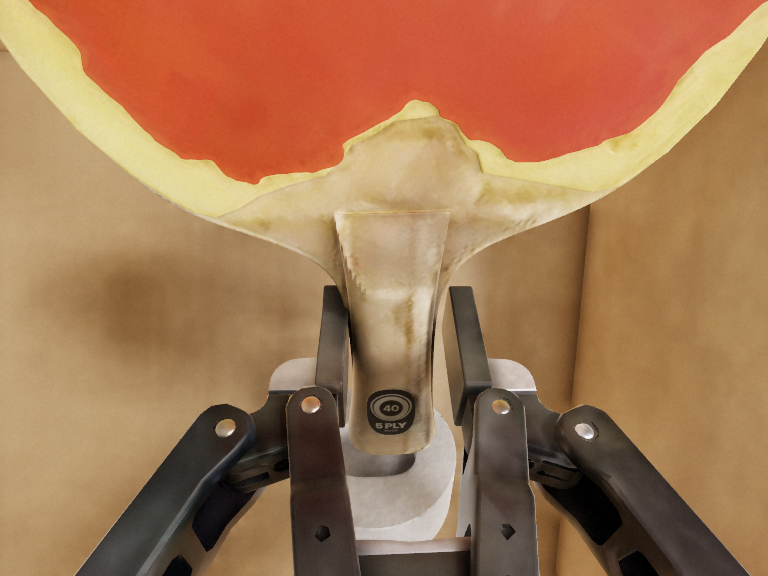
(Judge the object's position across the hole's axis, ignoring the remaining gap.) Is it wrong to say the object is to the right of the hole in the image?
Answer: No
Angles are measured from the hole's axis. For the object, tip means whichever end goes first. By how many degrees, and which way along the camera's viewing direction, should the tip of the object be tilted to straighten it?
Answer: 5° toward the camera
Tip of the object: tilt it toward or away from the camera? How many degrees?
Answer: Toward, 5°
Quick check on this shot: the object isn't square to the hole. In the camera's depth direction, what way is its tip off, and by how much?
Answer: Away from the camera, 5°
